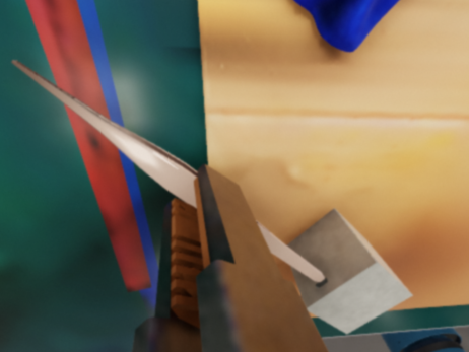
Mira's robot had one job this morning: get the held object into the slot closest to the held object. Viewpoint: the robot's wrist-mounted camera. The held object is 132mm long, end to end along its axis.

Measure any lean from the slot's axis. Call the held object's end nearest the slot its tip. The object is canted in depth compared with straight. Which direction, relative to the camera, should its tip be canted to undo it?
Away from the camera
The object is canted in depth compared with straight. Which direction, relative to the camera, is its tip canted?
Toward the camera
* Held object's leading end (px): (321, 279)
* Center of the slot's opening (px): (321, 283)
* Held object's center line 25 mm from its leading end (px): (286, 254)
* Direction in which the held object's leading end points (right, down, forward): [0.73, 0.58, 0.36]
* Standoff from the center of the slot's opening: 1 mm
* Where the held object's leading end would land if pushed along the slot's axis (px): (323, 280)
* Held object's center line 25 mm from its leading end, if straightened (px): (288, 255)
